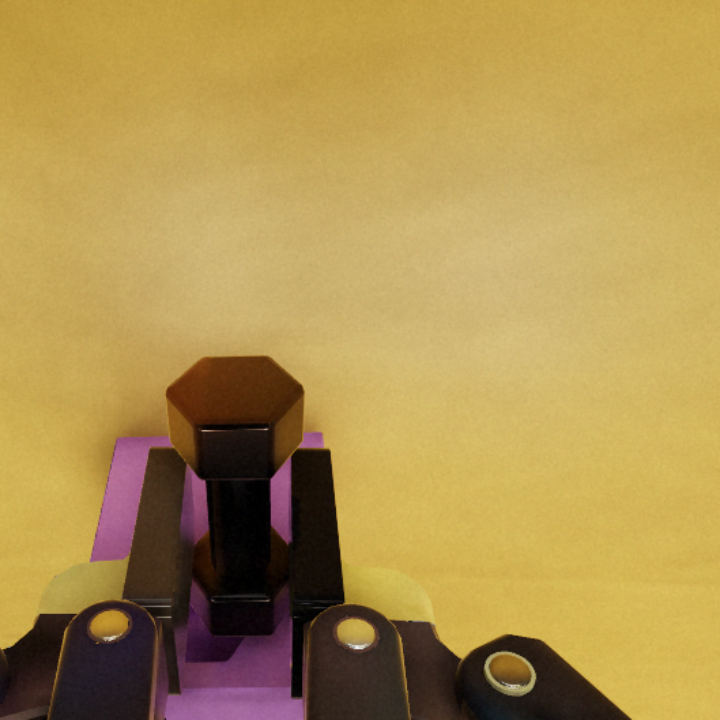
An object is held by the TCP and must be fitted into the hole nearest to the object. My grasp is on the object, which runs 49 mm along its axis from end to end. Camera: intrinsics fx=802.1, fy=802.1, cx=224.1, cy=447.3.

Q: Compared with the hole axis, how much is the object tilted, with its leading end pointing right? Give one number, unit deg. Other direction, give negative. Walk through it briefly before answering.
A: Leading end at [242, 600]
30 mm back along its center line: [238, 481]
If it were straight, that would be at [234, 481]
The difference has a component of 3.3 px right
At about 5.98 px/mm, that's 3.3 / 5.98 = 0.6 mm
Its tail end leans asin(0.6 / 30) = 1° that way, so its leading end points left
So: -1

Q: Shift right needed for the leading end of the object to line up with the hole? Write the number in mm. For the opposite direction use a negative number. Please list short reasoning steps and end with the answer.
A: Leading end at [242, 600], hole at [193, 608]
Gap along the axis ≈ 1.5 mm
Pushed straight in, it lands at [242, 605]
Its miss has a component of 49.8 px right
Scale that way ≈ 5.22 px/mm
Offset = 49.8 / 5.22 = 9.5 mm
So: -9.5
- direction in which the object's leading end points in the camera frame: [0.04, 0.78, 0.62]
